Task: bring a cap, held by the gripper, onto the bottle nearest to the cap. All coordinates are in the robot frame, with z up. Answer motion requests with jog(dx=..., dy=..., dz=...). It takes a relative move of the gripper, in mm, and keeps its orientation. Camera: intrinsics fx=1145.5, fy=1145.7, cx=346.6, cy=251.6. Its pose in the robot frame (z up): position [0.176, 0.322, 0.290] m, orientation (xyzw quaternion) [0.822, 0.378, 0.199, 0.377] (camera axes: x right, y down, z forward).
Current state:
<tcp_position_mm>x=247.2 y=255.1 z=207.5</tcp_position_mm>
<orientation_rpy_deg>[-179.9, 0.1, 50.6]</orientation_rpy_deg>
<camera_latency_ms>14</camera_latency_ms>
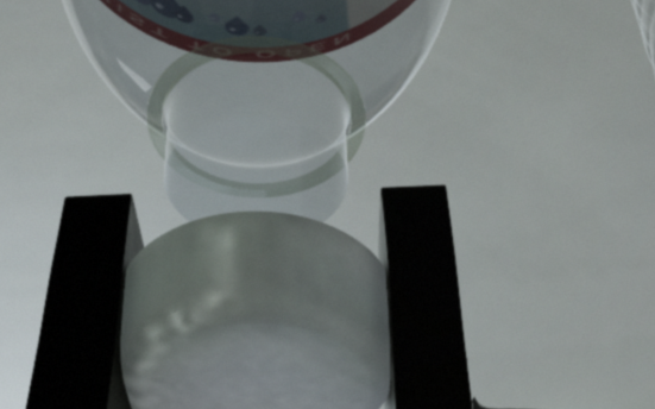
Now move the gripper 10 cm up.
jog(dx=0.0, dy=0.0, dz=100.0)
